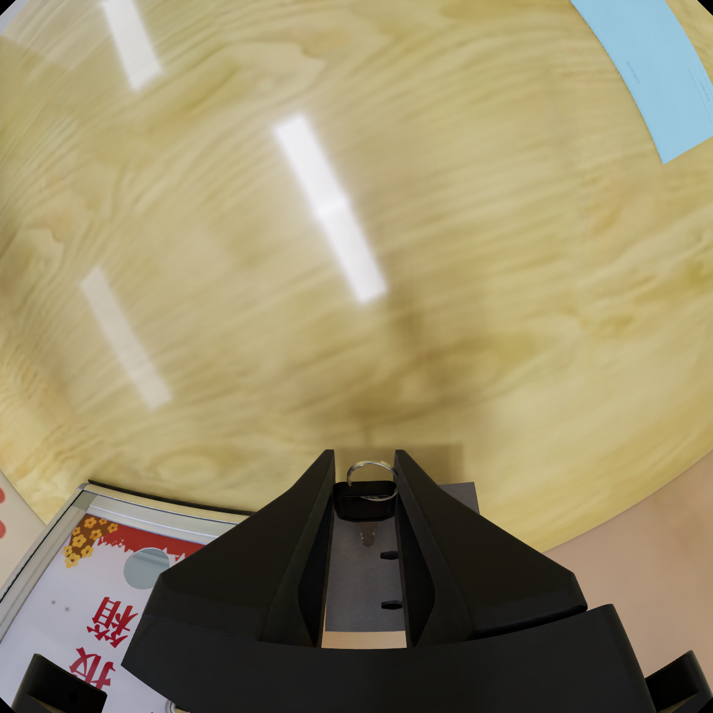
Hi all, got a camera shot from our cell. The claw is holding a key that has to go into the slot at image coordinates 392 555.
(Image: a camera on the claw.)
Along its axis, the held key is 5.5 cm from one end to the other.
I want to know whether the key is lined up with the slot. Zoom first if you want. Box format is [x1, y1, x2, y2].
[310, 470, 430, 590]
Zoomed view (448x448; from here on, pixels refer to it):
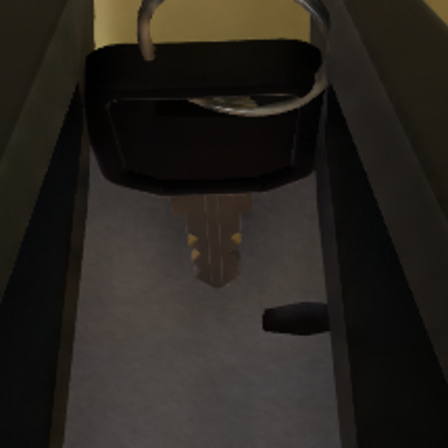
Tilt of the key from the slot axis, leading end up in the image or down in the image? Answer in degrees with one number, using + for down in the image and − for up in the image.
11.8
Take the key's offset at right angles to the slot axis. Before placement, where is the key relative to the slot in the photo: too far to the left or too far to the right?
It's too far to the left.
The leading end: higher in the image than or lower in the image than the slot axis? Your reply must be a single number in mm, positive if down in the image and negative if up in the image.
-3.0
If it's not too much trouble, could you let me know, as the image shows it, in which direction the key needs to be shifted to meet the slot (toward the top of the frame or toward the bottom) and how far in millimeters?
Toward the bottom of the frame, 3.0 mm
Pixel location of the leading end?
(217, 283)
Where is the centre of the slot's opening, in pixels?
(305, 318)
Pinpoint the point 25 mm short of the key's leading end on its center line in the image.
(209, 173)
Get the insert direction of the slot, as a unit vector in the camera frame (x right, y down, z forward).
[0.05, 0.72, 0.70]
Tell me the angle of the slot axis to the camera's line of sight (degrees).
12.4 degrees
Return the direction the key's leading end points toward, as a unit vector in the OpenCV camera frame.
[0.06, 0.84, 0.54]
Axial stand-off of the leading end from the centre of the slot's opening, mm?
Hard to tell from nearly end-on: probably 0 to 11 mm. A side view would help.
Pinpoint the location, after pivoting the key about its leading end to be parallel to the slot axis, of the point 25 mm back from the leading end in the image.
(212, 221)
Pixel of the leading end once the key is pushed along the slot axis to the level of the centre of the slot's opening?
(218, 297)
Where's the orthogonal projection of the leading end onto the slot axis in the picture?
(308, 305)
